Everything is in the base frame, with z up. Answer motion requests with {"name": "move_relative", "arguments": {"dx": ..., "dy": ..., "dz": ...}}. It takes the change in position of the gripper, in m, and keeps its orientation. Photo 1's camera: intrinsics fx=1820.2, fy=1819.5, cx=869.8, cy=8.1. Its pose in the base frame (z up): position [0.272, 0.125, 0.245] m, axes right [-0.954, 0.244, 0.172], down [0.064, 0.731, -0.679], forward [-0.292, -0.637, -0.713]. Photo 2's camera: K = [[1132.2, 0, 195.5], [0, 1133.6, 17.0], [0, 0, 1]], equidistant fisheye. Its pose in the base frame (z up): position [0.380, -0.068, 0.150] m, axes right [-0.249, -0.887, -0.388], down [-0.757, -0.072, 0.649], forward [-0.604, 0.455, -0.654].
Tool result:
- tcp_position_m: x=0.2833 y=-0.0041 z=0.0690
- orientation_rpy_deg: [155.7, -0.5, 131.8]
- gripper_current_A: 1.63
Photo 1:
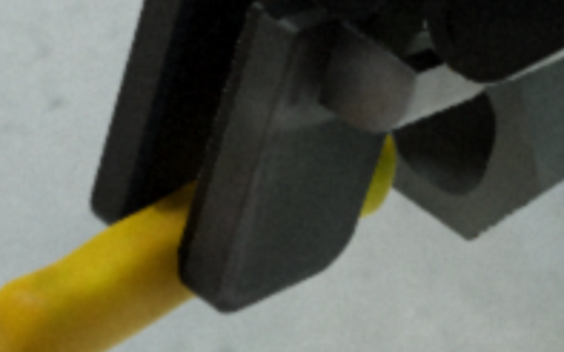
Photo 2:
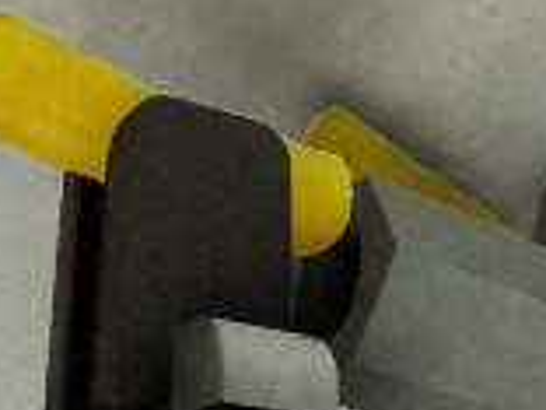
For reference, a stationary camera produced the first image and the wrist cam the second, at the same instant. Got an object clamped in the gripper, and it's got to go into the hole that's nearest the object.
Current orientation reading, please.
[155.7, -0.5, 131.8]
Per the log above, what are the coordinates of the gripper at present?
x=0.2833 y=-0.0041 z=0.0690
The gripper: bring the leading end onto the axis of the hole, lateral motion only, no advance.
{"name": "move_relative", "arguments": {"dx": -0.0057, "dy": 0.0033, "dz": 0.0067}}
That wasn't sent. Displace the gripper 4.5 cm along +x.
{"name": "move_relative", "arguments": {"dx": 0.0450, "dy": 0.0000, "dz": 0.0000}}
